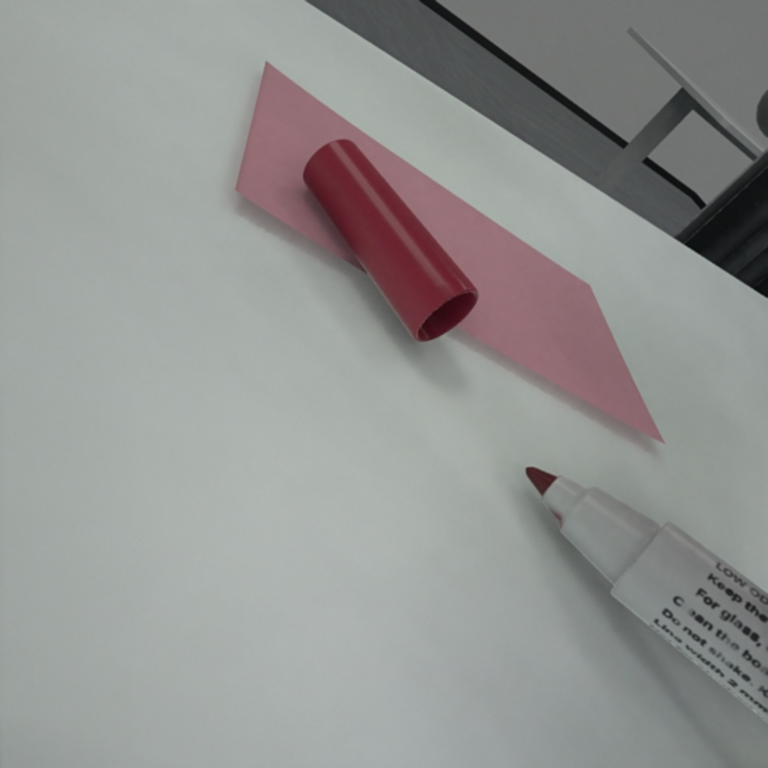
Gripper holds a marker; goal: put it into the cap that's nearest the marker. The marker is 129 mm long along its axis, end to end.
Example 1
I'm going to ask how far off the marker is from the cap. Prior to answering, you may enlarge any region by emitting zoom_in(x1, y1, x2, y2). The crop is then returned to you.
zoom_in(210, 200, 650, 640)
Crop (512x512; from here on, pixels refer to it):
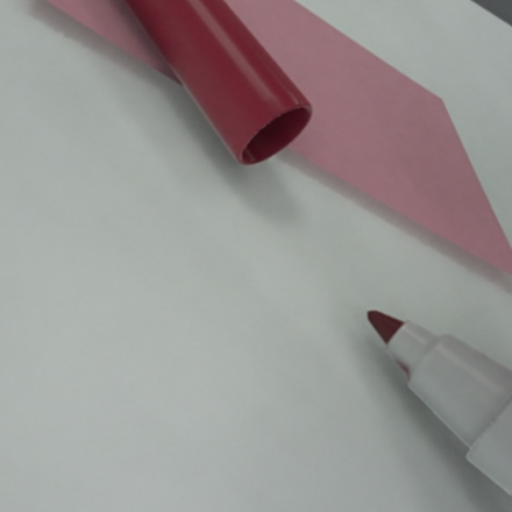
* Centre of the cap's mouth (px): [276, 136]
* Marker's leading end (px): [366, 311]
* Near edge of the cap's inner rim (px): [267, 124]
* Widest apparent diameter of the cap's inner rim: 82 px
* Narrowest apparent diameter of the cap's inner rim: 28 px
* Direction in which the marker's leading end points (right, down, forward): [-0.72, -0.58, 0.38]
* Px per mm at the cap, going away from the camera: 2.0
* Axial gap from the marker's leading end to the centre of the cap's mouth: 32.2 mm
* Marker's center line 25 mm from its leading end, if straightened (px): [467, 444]
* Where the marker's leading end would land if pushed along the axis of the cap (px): [252, 159]

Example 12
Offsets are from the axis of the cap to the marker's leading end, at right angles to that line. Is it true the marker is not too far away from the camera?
No

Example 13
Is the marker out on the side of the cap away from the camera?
Yes

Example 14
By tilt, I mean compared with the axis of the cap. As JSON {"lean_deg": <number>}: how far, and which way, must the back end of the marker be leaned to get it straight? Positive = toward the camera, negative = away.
{"lean_deg": -3}

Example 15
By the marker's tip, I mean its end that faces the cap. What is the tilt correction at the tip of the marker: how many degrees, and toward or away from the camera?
3° toward the camera

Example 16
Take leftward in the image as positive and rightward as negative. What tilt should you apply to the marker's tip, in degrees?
-15°

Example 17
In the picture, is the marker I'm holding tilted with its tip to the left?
Yes
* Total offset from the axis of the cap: 6.0 mm
